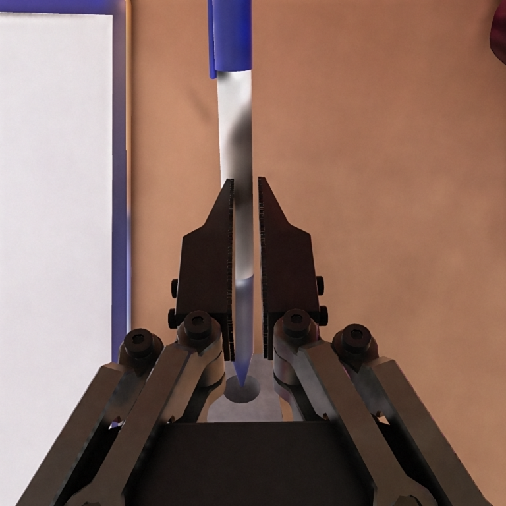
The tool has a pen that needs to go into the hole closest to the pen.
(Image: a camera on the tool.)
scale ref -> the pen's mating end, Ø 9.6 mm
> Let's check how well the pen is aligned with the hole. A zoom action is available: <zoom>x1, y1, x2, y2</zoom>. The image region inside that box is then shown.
<zoom>190, 320, 300, 430</zoom>
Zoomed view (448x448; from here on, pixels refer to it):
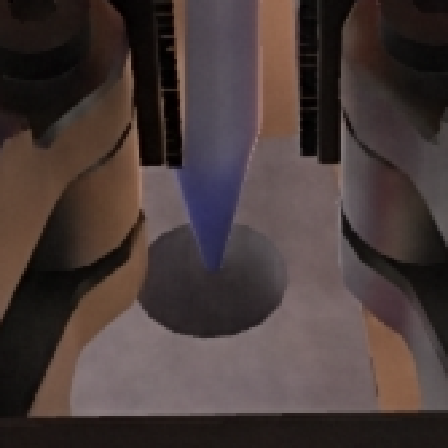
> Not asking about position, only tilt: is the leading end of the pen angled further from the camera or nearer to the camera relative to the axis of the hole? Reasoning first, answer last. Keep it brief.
If it were straight, the pen would be seen about 42° from end-on
It's seen about 52° from end-on
Its rear end leans 52 - 42 = 10° further from the camera, so its leading end points nearer to the camera
Final answer: nearer
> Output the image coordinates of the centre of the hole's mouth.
[210, 277]
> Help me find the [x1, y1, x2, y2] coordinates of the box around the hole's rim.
[133, 220, 287, 337]
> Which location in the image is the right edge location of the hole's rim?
[288, 274]
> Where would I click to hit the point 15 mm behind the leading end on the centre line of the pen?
[209, 130]
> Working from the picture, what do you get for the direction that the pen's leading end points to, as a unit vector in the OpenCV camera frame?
[0.01, 0.90, 0.44]
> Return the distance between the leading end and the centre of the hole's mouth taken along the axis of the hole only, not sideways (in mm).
1.5 mm
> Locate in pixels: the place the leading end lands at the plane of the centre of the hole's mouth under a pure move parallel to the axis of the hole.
[213, 277]
